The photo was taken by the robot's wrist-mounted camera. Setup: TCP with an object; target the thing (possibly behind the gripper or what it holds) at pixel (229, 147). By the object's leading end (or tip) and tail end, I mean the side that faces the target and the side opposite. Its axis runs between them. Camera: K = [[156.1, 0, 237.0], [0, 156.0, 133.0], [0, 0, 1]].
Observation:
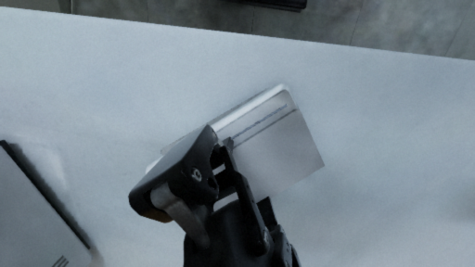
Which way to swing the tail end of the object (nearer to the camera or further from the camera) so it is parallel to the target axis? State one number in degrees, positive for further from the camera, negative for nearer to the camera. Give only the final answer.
6
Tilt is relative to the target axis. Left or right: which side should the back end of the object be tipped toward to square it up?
Left
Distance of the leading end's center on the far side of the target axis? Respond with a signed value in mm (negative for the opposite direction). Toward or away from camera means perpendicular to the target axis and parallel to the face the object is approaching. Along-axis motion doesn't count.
-2
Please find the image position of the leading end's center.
(236, 160)
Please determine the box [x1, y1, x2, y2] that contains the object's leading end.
[142, 79, 318, 227]
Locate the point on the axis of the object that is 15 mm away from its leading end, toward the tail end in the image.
(237, 166)
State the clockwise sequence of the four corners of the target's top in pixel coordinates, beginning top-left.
(158, 150), (271, 84), (300, 145), (196, 196)
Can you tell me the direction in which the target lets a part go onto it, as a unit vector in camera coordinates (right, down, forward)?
[0.00, -0.35, 0.94]
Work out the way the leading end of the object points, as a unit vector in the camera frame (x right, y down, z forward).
[-0.12, -0.25, 0.96]
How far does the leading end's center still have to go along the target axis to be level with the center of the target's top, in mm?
Hard to tell from this far: probably 20 to 43 mm. A closer look would settle it.
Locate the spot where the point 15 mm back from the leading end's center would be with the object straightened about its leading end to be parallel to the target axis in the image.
(235, 167)
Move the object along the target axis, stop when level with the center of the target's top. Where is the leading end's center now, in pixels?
(236, 147)
